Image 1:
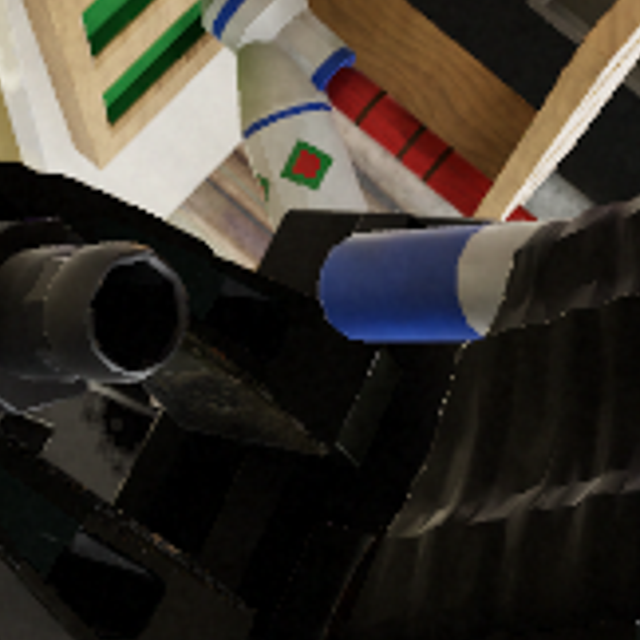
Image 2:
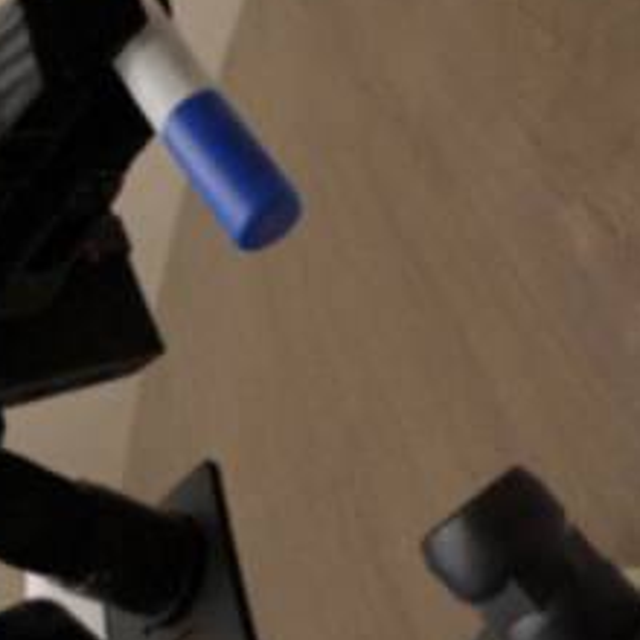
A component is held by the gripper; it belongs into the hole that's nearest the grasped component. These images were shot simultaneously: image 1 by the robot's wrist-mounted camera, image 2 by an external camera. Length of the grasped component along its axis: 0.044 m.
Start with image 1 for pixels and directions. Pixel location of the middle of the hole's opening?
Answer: [138, 311]
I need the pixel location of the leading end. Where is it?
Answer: [353, 287]
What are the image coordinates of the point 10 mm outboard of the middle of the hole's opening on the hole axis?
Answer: [197, 310]
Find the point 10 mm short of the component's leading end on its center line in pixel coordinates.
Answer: [435, 284]
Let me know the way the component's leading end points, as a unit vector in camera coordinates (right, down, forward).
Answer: [-0.68, 0.14, 0.72]
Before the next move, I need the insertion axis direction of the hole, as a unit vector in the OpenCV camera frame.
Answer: [-0.70, 0.14, 0.70]
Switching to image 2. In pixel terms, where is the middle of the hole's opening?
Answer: [468, 503]
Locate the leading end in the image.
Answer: [272, 227]
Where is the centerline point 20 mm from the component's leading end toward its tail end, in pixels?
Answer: [182, 100]
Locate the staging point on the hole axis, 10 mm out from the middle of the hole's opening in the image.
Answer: [402, 423]
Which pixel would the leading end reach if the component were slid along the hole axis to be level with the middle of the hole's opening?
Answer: [481, 492]
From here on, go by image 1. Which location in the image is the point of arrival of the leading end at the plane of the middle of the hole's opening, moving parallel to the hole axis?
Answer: [121, 295]
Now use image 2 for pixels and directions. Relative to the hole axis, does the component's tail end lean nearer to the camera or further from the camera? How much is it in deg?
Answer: 1° further
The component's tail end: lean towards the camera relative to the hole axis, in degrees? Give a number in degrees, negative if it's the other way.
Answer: -1
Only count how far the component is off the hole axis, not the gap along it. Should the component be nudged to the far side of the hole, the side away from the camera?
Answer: No
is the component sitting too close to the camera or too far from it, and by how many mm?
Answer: too far from the camera, 2.1 mm
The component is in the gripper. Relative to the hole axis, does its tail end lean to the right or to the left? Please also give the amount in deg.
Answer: 0°
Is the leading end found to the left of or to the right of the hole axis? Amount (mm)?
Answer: 1.6 mm right
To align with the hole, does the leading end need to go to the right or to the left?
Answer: Left
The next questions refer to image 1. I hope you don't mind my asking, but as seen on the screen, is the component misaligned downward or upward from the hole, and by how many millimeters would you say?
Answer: Upward, 1.6 mm
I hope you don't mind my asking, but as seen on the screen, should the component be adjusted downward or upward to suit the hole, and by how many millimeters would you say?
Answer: Downward, 1.6 mm
